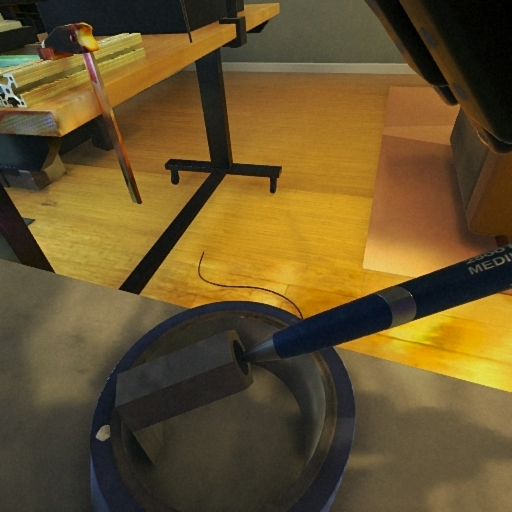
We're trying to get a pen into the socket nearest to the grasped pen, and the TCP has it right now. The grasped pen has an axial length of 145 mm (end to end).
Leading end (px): (242, 358)
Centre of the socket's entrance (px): (240, 357)
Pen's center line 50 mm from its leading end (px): (390, 307)
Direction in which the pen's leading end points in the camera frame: [-0.86, 0.39, 0.34]
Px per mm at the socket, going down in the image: 3.0
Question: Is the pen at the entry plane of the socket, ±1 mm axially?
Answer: Yes
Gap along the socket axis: 0.8 mm
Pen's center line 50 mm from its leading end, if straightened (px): (385, 302)
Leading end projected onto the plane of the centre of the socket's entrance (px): (240, 359)
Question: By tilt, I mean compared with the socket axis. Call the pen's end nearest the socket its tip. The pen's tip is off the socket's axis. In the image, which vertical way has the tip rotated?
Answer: Up
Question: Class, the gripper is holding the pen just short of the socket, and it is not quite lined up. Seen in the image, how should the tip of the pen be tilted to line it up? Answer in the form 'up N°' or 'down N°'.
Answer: down 2°
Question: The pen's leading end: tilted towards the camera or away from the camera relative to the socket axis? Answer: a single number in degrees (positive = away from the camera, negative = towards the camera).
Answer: 14
